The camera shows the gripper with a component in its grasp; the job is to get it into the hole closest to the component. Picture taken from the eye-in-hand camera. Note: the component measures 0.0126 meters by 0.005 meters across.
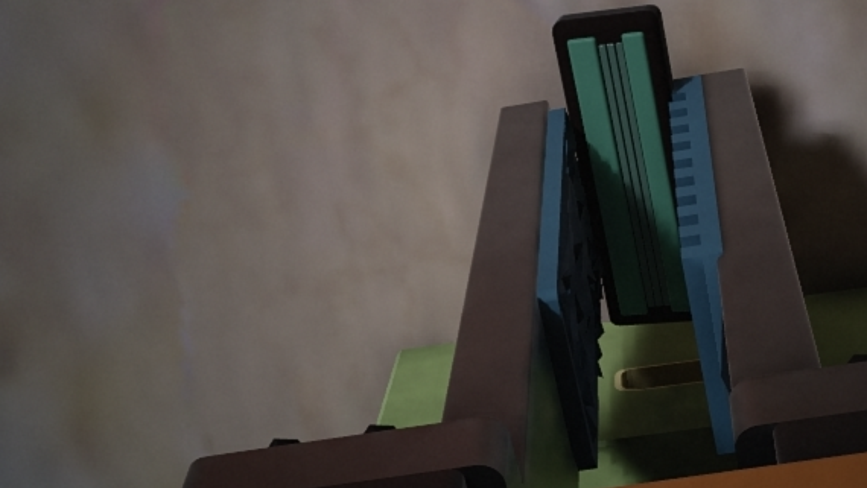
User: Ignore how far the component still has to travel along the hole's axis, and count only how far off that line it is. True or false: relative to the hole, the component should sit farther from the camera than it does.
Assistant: False
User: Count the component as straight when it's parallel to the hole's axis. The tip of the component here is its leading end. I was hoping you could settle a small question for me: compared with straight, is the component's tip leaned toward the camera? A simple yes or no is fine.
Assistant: No
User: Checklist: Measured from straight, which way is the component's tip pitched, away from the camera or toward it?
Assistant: The tip is pitched 4° away from the camera.
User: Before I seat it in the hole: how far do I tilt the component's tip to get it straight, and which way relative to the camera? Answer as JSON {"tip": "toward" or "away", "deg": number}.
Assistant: {"tip": "toward", "deg": 4}
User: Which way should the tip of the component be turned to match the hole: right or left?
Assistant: Left
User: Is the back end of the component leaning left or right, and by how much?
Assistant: Left, 2°
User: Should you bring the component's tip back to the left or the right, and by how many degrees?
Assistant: The left, 2°
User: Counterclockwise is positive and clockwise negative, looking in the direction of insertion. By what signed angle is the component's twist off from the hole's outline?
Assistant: -11°
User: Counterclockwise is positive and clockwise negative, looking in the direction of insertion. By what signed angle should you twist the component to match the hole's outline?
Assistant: +11°
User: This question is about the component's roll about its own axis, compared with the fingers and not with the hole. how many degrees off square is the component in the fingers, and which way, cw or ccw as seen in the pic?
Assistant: 10° cw
